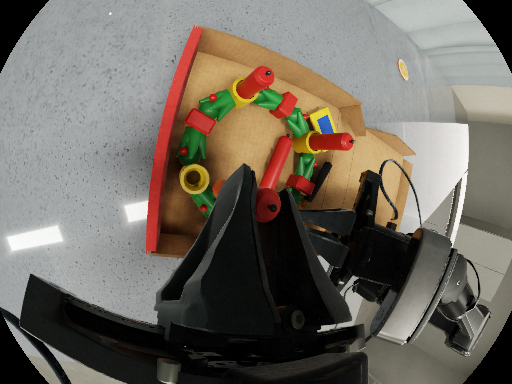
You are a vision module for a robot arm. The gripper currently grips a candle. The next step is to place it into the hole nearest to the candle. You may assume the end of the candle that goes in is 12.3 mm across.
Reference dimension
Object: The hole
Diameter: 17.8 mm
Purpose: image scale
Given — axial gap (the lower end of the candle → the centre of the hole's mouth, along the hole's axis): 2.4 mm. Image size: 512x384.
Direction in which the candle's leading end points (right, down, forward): [-0.45, -0.12, 0.88]
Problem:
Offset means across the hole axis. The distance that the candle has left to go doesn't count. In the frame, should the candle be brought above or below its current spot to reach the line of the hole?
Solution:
Above
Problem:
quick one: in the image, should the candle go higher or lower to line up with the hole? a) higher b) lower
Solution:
a
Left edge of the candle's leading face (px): (211, 188)
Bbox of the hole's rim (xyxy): [183, 167, 206, 190]
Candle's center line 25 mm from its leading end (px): (229, 191)
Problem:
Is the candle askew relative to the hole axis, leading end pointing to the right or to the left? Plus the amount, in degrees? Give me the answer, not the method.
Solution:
3° left
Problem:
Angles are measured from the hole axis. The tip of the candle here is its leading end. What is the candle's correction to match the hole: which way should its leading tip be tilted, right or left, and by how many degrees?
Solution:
Right, 3 degrees
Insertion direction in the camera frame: [-0.40, -0.19, 0.90]
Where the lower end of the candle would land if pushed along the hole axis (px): (218, 187)
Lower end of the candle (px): (219, 187)
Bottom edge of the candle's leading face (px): (219, 195)
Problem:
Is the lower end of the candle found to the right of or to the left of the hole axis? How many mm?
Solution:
19.1 mm right
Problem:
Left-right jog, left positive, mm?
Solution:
19.1 mm
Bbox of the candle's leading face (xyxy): [211, 180, 226, 195]
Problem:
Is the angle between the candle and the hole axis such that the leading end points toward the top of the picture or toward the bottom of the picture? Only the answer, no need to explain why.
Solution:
Down
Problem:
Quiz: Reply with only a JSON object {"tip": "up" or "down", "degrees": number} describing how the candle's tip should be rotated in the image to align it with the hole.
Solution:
{"tip": "up", "degrees": 3}
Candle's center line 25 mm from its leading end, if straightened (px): (227, 193)
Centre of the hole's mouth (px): (195, 179)
